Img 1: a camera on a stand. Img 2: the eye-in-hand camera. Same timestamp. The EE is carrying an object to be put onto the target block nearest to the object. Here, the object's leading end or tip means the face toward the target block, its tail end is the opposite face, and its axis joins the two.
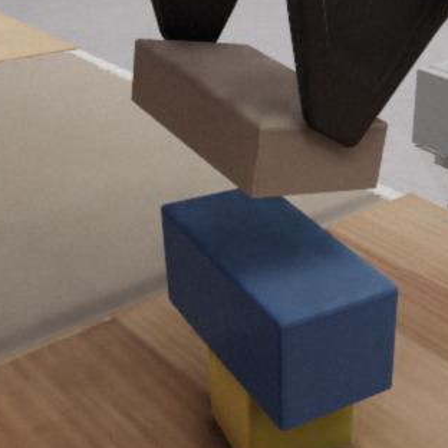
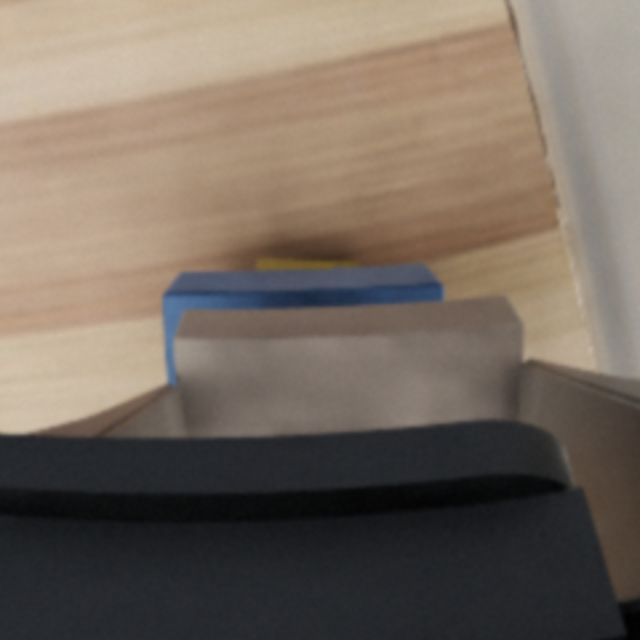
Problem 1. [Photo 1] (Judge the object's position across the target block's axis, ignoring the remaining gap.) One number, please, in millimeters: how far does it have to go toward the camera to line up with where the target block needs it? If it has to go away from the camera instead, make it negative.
+6.1 mm
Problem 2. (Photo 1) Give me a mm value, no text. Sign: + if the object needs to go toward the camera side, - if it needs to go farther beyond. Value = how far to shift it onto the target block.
6.1
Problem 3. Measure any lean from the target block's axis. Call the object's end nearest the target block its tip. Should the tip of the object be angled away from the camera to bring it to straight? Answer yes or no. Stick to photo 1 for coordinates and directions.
yes
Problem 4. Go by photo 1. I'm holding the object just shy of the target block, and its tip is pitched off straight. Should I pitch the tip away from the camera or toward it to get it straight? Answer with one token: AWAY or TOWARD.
AWAY
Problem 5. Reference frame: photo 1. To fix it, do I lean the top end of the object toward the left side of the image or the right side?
Left side
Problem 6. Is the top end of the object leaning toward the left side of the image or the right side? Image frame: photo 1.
Right side
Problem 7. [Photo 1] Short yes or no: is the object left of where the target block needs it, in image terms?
Yes
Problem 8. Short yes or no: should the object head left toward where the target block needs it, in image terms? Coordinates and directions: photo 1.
No
